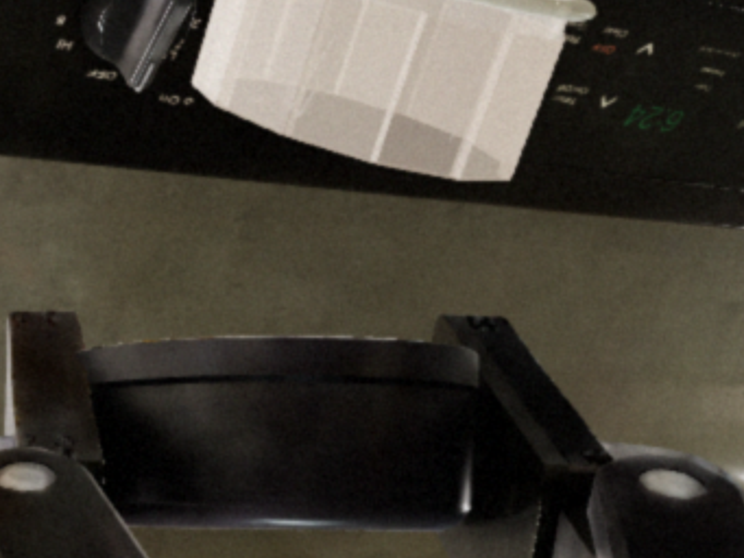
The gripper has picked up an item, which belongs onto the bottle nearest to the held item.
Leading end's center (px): (268, 354)
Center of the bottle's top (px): (352, 124)
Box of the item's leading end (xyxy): [68, 334, 478, 370]
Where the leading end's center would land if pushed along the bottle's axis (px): (336, 152)
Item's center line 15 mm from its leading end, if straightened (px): (226, 481)
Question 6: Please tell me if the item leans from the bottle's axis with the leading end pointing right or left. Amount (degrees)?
Left, 18 degrees
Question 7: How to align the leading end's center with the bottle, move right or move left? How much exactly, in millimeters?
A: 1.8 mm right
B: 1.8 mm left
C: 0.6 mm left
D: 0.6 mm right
D
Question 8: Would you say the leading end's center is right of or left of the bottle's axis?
Left
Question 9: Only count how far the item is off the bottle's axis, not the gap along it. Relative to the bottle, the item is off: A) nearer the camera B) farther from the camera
A
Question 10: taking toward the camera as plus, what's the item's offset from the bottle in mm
+17.2 mm
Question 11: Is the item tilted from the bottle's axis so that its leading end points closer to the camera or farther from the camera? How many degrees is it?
Farther, 24 degrees
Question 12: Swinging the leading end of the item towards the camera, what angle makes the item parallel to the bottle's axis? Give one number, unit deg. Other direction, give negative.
24
